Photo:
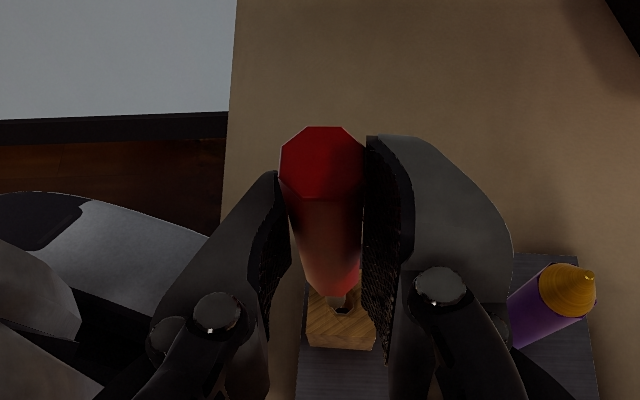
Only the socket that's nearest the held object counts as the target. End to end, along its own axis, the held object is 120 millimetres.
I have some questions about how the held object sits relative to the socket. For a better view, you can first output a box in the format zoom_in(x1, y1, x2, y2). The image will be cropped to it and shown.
zoom_in(290, 260, 390, 360)
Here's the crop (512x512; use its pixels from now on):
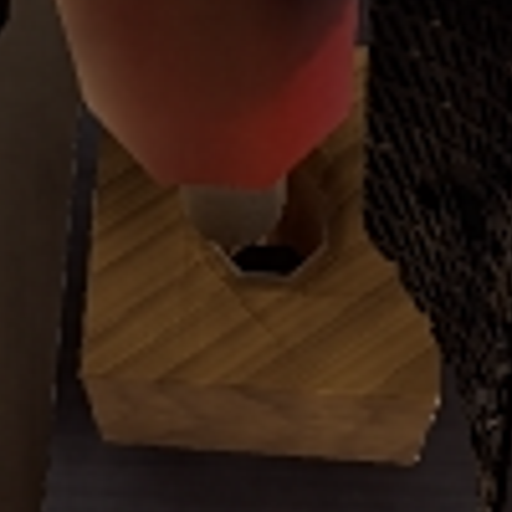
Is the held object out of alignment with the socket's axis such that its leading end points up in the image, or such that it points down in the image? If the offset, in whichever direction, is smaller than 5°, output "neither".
neither
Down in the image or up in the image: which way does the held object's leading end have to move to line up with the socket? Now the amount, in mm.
Up, 0.4 mm
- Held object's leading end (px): [233, 198]
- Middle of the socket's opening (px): [268, 209]
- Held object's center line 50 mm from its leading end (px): [215, 16]
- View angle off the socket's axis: 14°
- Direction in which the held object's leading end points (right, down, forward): [0.05, 0.42, 0.91]
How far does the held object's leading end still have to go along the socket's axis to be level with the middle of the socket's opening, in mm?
Hard to tell from nearly end-on: roughly 0 to 15 mm. A look from the side would help.
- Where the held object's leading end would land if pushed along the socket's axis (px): [234, 215]
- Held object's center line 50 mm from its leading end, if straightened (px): [228, 8]
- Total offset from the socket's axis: 3.0 mm
